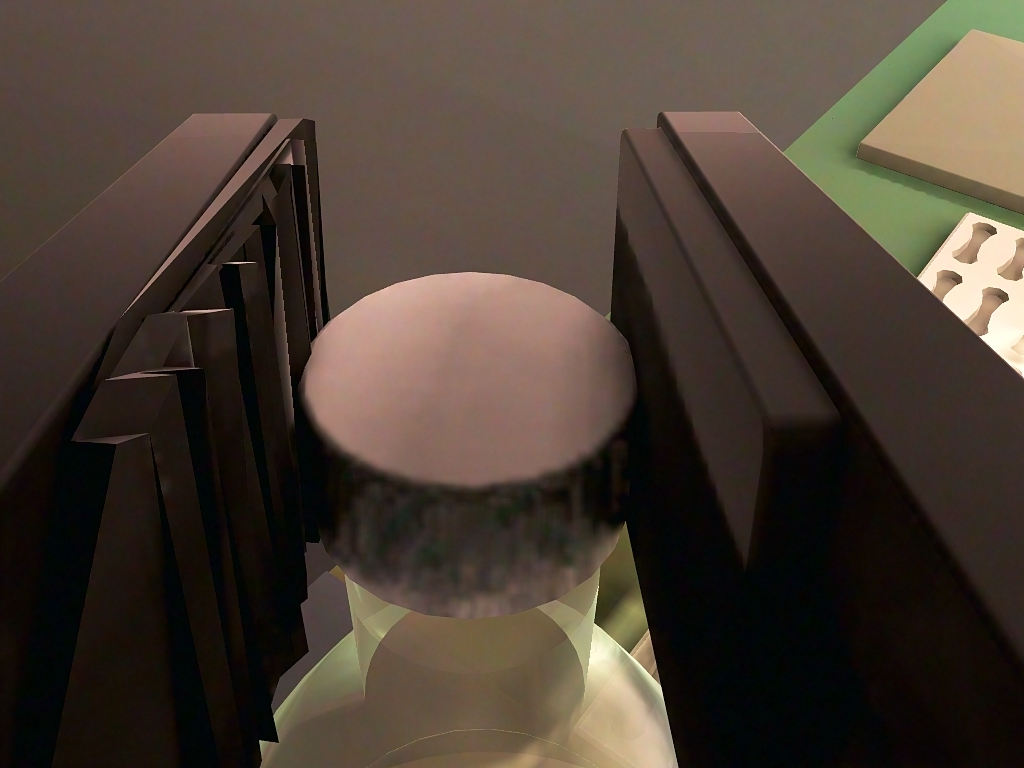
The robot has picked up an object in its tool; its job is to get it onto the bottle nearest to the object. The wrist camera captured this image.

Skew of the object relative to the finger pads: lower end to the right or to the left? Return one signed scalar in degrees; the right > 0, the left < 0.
-1
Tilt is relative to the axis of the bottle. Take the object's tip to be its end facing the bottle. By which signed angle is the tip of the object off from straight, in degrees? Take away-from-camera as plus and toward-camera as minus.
-2°
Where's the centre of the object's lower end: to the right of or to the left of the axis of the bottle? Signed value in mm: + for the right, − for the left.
-0.1
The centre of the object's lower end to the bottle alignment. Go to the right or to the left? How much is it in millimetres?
Right, 0.1 mm
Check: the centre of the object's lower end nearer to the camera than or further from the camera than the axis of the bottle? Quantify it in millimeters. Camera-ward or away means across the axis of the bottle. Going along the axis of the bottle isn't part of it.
Nearer, 0.2 mm
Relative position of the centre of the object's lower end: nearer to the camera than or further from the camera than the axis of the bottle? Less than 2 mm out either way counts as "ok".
ok
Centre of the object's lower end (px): (471, 497)
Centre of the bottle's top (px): (473, 559)
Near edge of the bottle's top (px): (475, 674)
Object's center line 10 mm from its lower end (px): (470, 405)
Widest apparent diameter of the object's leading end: 312 px
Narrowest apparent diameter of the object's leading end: 232 px
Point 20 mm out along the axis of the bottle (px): (470, 392)
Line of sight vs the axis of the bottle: 37°
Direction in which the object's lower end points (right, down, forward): [-0.02, 0.76, 0.65]
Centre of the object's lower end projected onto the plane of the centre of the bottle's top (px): (472, 561)
